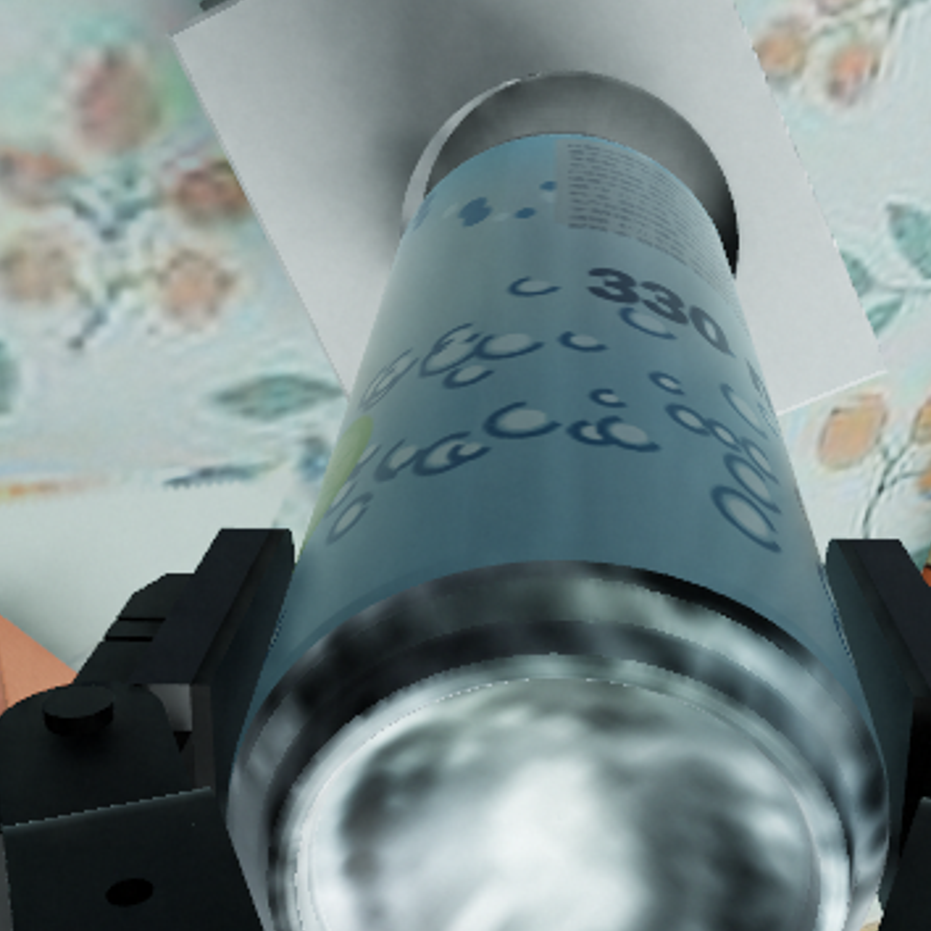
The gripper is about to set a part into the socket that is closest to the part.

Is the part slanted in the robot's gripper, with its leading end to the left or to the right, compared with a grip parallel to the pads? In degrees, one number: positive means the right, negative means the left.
0
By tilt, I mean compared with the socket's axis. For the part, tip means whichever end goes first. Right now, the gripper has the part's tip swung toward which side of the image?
Left
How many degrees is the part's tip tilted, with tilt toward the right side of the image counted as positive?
-7°
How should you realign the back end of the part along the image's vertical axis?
Tilt it up
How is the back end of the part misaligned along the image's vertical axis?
Tilted down
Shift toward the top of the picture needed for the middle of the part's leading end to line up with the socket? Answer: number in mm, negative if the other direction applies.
3.6
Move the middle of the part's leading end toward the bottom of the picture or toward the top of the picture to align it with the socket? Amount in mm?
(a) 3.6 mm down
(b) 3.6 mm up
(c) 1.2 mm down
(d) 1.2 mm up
b
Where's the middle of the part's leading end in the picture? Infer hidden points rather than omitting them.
(560, 277)
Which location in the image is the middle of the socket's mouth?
(567, 246)
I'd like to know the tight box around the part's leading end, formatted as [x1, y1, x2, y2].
[411, 130, 709, 412]
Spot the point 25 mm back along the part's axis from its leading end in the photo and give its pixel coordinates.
(560, 331)
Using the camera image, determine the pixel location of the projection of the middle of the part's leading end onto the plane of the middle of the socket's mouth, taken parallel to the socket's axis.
(570, 265)
